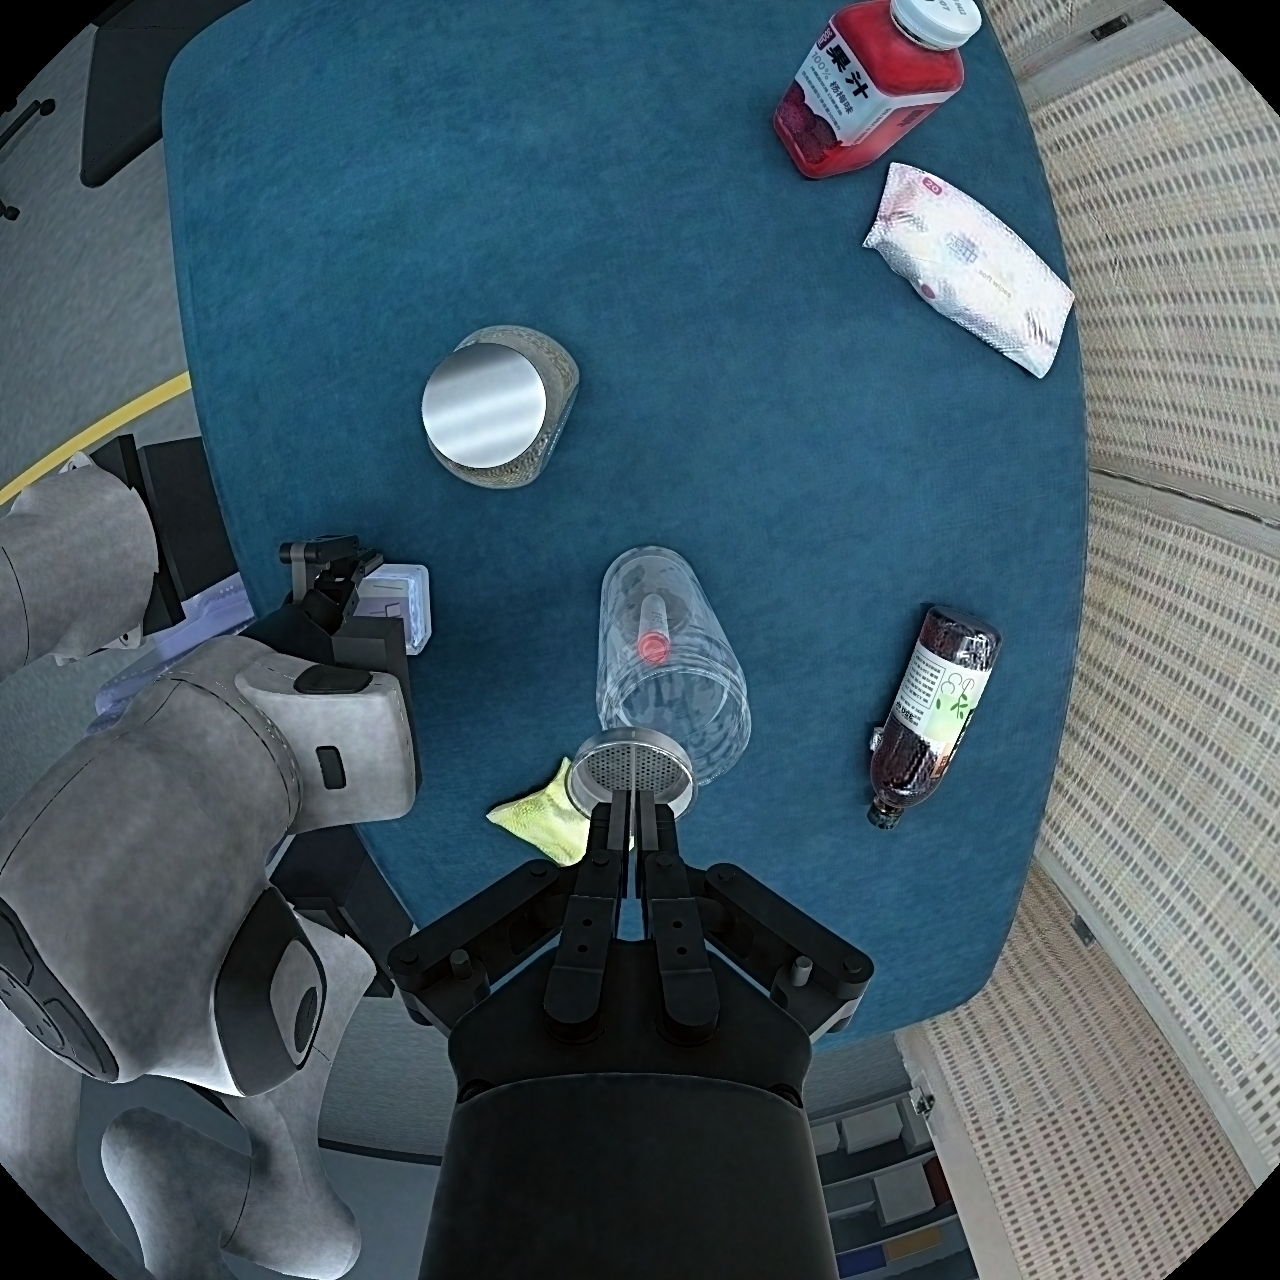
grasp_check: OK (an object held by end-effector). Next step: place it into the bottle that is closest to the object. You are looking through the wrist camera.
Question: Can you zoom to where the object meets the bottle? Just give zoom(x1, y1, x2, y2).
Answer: zoom(500, 580, 840, 920)
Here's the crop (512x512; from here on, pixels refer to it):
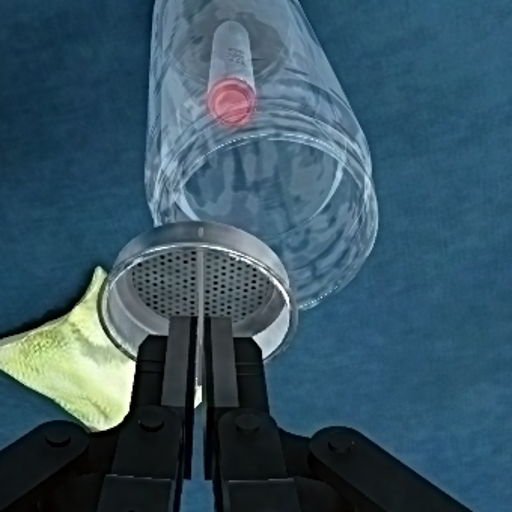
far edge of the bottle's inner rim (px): (277, 310)
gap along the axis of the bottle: 6.2 mm
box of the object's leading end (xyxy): [118, 217, 284, 335]
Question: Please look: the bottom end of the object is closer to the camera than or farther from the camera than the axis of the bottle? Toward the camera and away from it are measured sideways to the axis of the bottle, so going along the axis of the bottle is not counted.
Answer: farther
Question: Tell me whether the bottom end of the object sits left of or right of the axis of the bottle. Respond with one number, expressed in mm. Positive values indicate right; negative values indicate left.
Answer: -19.7
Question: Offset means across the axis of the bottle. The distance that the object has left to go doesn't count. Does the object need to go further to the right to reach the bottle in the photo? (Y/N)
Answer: Y
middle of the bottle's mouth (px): (269, 231)
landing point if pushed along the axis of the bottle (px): (199, 267)
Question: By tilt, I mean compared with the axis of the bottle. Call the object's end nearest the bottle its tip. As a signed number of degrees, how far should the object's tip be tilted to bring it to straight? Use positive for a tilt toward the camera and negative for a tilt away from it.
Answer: -9°
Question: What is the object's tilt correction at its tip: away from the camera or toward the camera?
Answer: The tip needs 9° away from the camera.
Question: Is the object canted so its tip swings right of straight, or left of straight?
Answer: Right
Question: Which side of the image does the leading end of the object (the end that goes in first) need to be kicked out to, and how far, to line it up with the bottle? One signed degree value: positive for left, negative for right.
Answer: 7°
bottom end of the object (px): (200, 280)
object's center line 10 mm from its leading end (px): (197, 308)
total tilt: 11 degrees
